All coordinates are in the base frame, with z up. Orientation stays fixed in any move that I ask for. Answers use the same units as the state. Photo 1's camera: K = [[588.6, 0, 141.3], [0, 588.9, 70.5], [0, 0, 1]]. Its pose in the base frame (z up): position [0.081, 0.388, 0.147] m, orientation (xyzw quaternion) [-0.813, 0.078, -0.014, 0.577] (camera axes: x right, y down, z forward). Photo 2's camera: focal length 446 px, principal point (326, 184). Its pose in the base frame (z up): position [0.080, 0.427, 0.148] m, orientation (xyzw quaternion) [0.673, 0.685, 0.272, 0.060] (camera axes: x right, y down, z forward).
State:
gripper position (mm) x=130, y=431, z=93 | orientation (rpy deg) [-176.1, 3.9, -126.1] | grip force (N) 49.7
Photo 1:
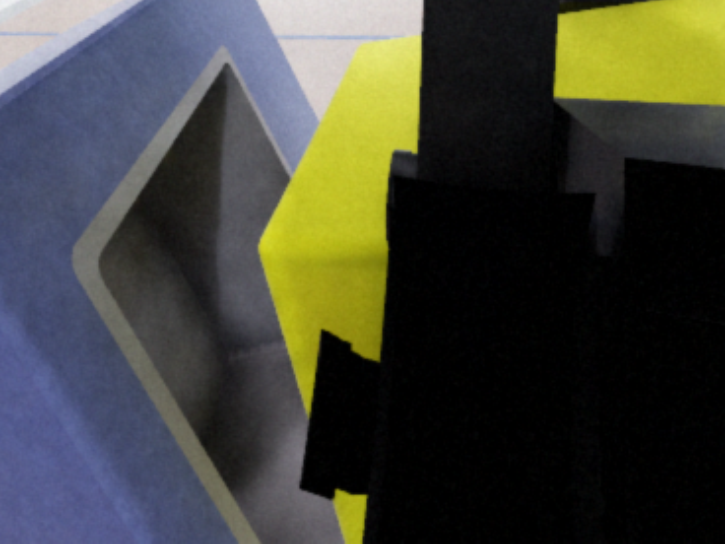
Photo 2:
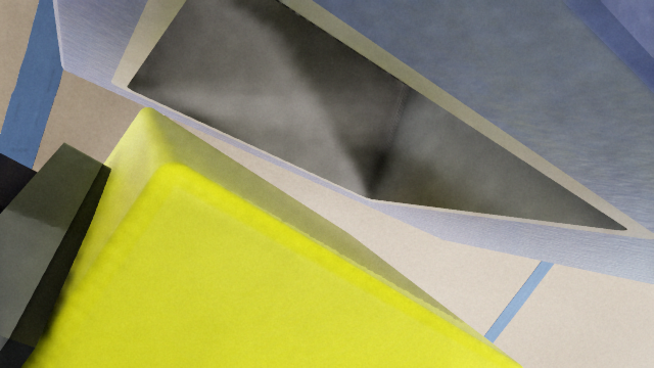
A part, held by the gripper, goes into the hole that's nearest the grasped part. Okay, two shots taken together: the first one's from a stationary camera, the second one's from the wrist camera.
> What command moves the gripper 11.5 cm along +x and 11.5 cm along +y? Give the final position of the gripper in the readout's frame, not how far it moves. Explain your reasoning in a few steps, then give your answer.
Now at x=130, y=431, z=93
Move by x=115, y=115, z=0
x: 130 + 115 = 245
y: 431 + 115 = 546
z: 93 + 0 = 93
Answer: x=245, y=546, z=93
